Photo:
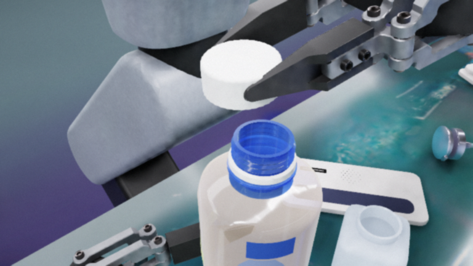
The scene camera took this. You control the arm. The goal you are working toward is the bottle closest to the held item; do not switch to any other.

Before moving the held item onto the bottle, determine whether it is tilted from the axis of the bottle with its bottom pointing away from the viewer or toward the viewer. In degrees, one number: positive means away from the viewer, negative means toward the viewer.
2
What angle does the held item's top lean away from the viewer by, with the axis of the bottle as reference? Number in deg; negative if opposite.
-2
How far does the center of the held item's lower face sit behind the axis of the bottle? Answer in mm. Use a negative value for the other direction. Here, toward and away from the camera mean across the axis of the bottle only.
6.3
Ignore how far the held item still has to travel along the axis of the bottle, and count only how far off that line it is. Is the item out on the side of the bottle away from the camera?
Yes
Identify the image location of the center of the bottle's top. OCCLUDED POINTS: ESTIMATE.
(263, 137)
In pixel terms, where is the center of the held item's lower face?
(242, 86)
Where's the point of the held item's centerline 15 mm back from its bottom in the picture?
(240, 58)
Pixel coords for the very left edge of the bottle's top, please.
(233, 135)
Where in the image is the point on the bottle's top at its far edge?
(264, 119)
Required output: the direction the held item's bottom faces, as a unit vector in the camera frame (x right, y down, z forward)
[0.05, 0.76, 0.64]
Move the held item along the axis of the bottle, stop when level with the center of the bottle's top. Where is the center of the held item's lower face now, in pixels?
(240, 128)
